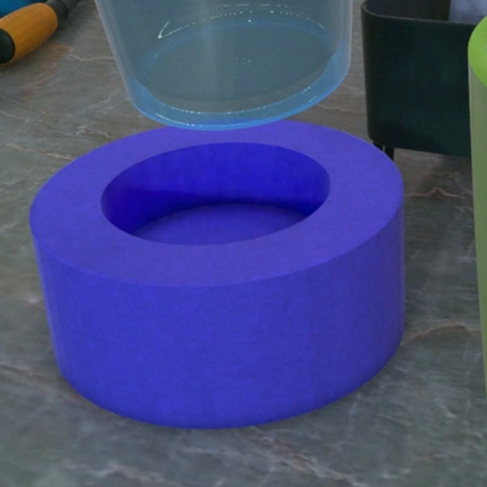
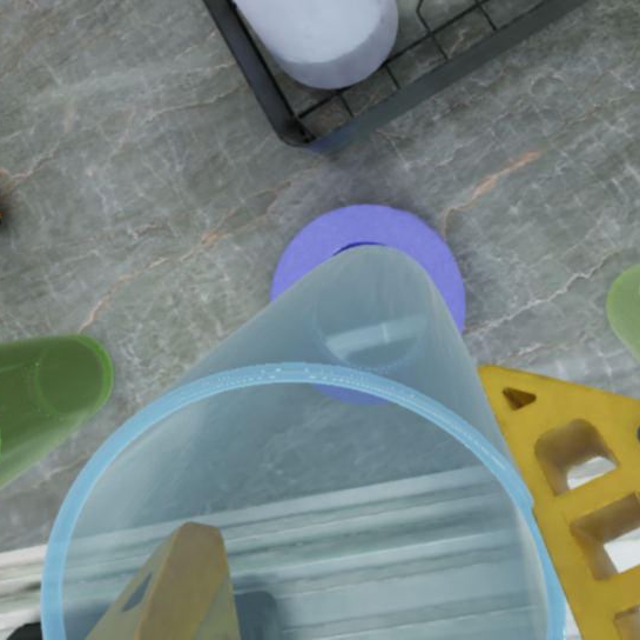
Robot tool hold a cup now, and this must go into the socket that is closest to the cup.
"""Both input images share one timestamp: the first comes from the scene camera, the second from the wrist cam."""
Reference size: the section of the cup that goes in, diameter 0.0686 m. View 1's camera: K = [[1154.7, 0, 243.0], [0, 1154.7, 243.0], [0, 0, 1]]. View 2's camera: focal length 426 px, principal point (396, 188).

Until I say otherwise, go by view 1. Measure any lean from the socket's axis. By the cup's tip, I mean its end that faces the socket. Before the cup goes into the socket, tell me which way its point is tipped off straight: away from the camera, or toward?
Away

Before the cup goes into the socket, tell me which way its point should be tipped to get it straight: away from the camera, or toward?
Toward

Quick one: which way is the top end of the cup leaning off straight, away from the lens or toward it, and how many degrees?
Toward the lens, 7°

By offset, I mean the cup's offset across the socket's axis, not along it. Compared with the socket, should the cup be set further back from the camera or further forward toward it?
Further back

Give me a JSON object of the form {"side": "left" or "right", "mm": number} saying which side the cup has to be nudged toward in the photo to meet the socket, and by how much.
{"side": "left", "mm": 10}

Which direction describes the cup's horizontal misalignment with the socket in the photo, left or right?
Right

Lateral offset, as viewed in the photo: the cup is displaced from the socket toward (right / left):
Right

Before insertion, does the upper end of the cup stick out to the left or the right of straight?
left

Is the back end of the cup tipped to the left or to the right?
left

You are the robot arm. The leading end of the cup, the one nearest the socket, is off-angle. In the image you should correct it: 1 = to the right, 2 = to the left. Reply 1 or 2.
2
